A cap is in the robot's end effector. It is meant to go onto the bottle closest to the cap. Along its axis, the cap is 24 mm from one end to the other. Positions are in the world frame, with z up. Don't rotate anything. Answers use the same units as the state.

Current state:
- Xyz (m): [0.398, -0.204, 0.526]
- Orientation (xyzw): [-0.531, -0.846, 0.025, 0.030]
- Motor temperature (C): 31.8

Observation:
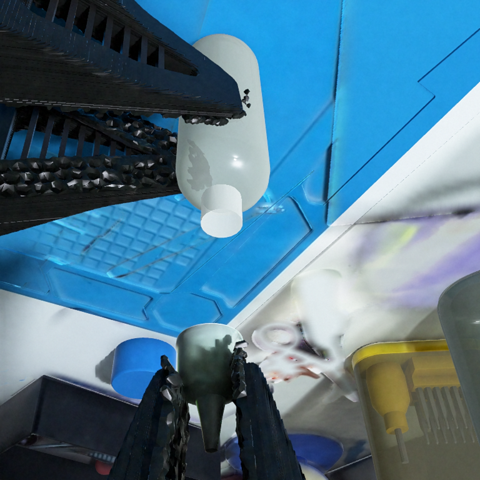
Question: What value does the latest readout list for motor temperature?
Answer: 31.8 C
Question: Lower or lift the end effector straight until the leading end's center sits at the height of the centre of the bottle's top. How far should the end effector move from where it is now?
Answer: [0.000, 0.000, -0.034]
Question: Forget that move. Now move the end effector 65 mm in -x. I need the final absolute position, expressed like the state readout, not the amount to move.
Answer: [0.333, -0.204, 0.526]
